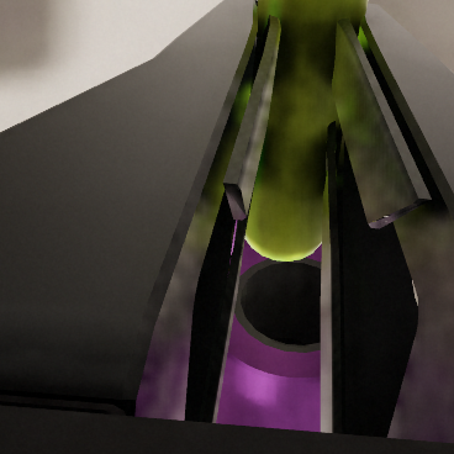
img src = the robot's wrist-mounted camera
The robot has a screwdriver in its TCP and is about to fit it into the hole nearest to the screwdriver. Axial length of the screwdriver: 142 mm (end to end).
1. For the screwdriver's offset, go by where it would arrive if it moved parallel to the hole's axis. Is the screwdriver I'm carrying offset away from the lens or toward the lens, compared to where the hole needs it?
It's offset toward the lens.
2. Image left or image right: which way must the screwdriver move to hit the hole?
Image right
